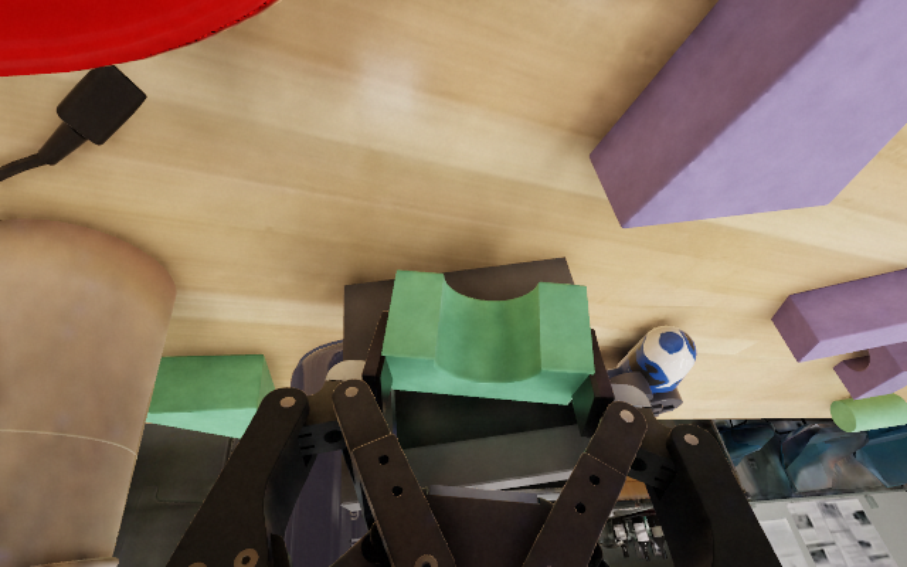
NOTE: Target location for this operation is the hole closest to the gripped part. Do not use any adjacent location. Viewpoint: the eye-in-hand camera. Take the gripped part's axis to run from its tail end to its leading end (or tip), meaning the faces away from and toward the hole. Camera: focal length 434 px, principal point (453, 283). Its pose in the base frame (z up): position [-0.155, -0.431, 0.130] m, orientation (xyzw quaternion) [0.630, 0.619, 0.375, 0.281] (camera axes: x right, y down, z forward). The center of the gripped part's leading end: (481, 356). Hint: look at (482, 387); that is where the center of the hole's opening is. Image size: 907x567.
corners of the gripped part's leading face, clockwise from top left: (403, 312), (563, 326), (568, 405), (390, 389)
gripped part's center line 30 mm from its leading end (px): (487, 325)
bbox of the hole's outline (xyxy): [389, 333, 585, 450]
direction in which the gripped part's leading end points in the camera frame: [-0.03, 0.53, 0.85]
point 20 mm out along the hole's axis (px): (483, 369)
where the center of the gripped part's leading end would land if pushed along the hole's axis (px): (481, 361)
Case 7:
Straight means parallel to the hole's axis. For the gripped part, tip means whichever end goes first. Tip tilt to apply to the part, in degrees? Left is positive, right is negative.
-4.1°
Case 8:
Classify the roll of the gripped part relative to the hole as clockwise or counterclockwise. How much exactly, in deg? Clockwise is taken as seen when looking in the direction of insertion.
clockwise, 12.1°
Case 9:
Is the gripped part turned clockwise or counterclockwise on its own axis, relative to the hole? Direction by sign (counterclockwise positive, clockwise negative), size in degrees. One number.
-12.1
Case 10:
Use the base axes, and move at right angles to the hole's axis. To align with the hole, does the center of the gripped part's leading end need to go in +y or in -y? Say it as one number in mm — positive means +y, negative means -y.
-1.4
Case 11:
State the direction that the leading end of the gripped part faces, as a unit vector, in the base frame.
[1.00, 0.02, -0.05]
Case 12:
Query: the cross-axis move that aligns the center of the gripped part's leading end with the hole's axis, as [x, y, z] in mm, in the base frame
[0.1, -1.4, 11.9]
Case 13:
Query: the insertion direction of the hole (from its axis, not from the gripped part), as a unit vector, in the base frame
[1.00, 0.09, 0.00]
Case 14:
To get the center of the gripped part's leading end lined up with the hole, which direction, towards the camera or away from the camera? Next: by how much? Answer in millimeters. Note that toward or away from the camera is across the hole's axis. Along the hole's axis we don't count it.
towards, 12.0 mm
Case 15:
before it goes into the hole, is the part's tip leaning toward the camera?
no
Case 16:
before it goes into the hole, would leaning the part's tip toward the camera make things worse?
no
